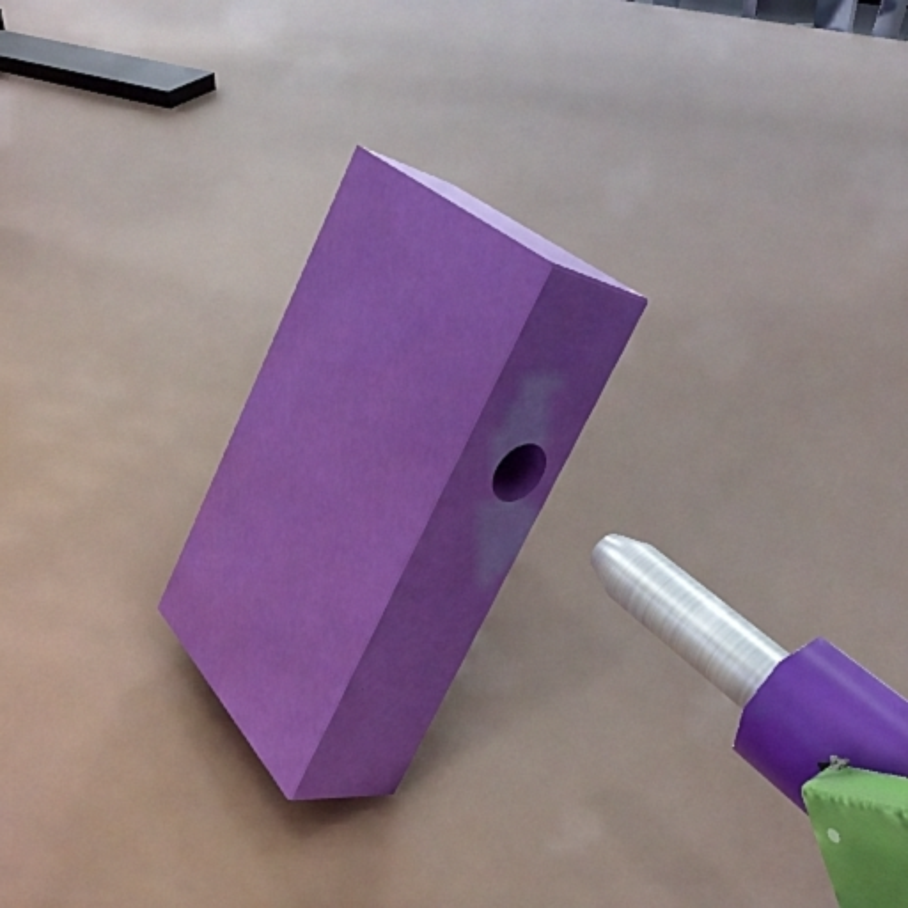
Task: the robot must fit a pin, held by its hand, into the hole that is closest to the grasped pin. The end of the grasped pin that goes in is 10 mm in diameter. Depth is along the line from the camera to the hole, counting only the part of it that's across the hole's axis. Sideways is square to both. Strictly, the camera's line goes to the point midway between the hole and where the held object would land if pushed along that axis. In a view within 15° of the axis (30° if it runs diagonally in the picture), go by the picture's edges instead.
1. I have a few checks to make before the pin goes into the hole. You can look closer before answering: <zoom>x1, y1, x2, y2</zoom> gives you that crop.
<zoom>420, 360, 780, 720</zoom>
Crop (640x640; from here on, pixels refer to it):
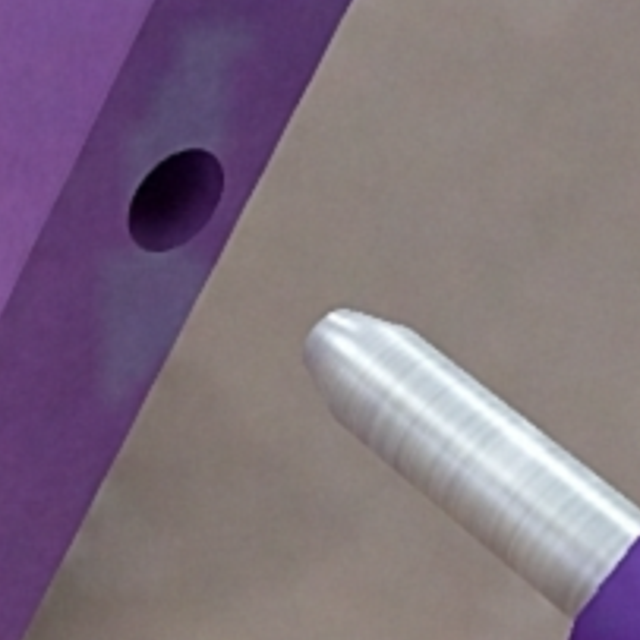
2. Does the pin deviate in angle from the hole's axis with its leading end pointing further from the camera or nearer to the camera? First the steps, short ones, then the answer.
If it were straight, the pin would be seen about 55° from end-on
It's seen about 59° from end-on
Its tail end leans 59 - 55 = 4° further from the camera, so its leading end points nearer to the camera
Answer: nearer
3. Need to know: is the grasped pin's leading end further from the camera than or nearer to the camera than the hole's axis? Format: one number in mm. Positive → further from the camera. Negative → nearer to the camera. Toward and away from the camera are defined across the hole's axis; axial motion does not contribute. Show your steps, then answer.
Leading end at (326, 337), hole at (176, 201)
Gap along the axis ≈ 21.4 mm
Pushed straight in, it lands at (180, 216)
Its miss has a component of 13.1 px further from the camera
Scale that way ≈ 6.93 px/mm
Offset = 13.1 / 6.93 = 1.9 mm
Answer: +1.9
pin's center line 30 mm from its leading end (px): (585, 548)
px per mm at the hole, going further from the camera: 7.0
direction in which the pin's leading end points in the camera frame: [-0.60, -0.50, 0.63]
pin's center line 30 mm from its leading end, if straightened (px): (574, 542)
